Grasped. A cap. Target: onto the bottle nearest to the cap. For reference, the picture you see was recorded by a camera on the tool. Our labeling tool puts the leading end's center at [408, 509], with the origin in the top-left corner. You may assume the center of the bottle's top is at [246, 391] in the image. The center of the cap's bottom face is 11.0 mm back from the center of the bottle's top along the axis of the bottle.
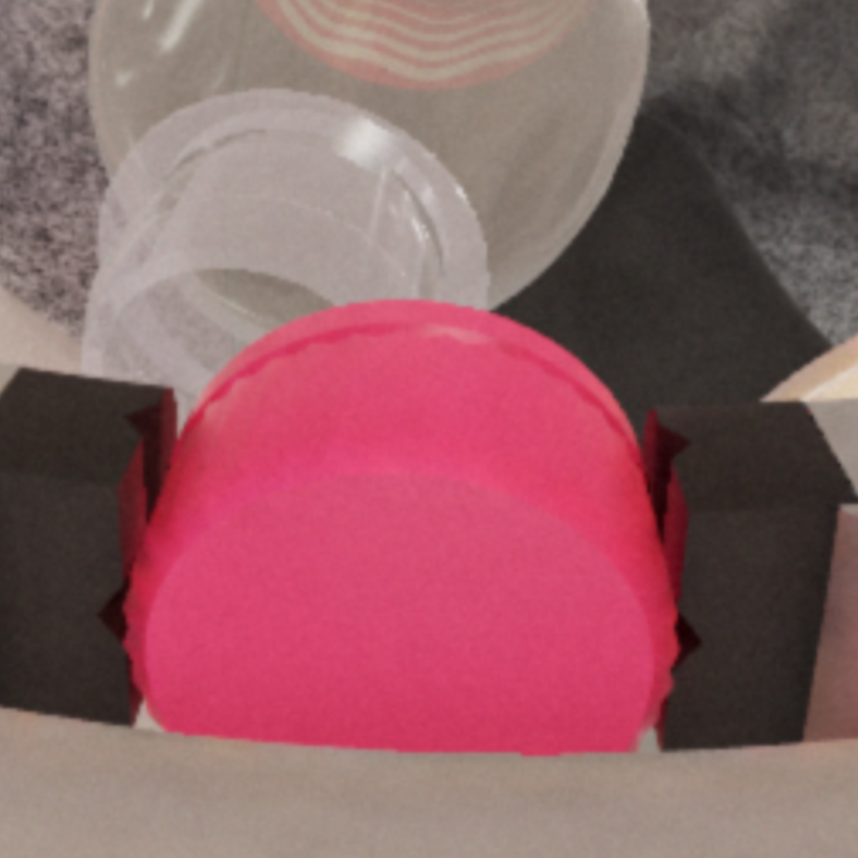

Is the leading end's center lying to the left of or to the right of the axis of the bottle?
right
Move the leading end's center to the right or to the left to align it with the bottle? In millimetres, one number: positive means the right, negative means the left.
-12.7
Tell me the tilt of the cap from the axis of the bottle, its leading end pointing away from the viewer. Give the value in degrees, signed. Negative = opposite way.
11
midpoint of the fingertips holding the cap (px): [408, 486]
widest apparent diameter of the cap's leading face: 475 px
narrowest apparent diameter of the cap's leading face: 387 px
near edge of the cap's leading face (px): [464, 305]
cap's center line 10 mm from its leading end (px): [403, 590]
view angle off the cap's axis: 31°
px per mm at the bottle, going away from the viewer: 10.4
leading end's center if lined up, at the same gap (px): [213, 484]
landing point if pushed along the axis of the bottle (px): [424, 412]
